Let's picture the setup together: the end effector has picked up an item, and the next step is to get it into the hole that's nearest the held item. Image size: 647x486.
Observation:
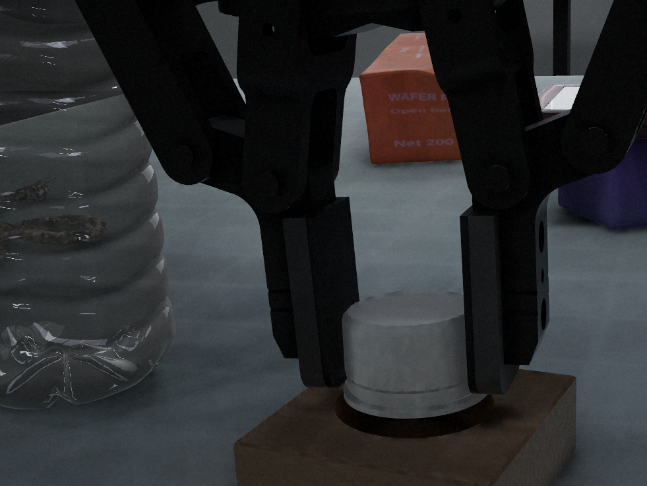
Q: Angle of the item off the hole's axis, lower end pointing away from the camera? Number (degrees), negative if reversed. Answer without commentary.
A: -1
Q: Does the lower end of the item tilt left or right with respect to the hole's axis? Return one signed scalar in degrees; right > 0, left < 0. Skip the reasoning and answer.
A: 2
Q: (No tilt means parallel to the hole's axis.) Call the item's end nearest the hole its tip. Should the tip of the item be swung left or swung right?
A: It should be swung left.
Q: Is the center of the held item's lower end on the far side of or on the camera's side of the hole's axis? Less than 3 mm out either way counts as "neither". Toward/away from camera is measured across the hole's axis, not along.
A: neither
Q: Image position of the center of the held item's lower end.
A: [416, 389]
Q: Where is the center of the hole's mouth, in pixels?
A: [413, 403]
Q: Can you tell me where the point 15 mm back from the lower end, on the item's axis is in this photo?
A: [411, 323]
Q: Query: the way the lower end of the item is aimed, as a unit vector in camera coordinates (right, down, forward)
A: [0.08, 0.96, 0.28]
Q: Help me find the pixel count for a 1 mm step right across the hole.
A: 4.7
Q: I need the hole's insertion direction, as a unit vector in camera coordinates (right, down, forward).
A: [0.04, 0.95, 0.31]
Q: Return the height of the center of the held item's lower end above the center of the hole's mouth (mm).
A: 2.5 mm
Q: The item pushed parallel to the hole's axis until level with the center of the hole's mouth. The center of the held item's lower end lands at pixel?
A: [416, 400]
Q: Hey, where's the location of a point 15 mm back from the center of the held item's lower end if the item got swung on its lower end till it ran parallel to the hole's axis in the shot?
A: [413, 323]
